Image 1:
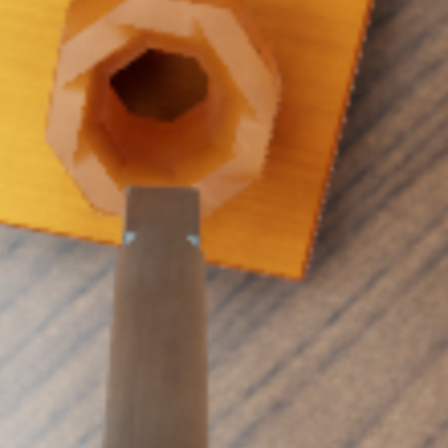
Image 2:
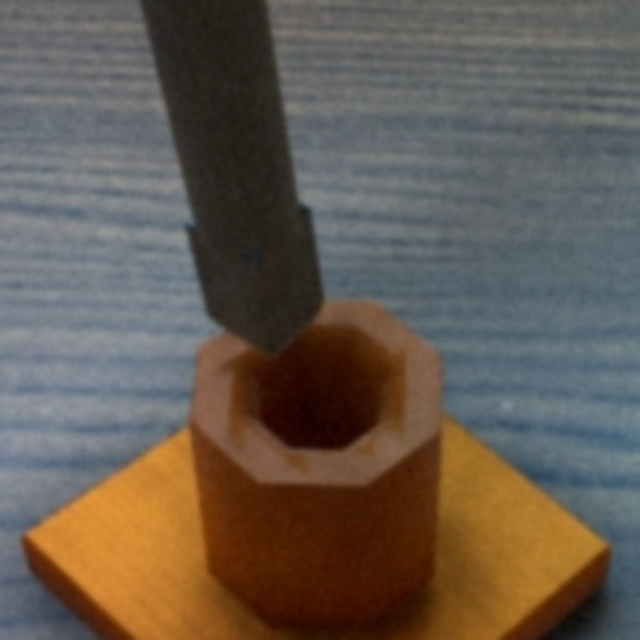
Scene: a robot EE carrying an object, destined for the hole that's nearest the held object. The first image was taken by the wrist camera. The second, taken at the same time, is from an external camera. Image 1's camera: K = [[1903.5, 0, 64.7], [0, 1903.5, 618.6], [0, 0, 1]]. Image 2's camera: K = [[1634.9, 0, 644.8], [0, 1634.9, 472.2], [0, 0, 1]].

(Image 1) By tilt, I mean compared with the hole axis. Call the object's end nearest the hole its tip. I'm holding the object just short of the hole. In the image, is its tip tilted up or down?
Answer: Up

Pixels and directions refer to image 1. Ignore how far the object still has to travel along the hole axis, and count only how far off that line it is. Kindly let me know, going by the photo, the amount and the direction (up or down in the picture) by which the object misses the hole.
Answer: Down, 7.2 mm

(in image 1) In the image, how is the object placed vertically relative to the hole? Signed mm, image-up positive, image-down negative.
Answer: -7.2 mm

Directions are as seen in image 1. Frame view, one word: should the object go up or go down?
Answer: up
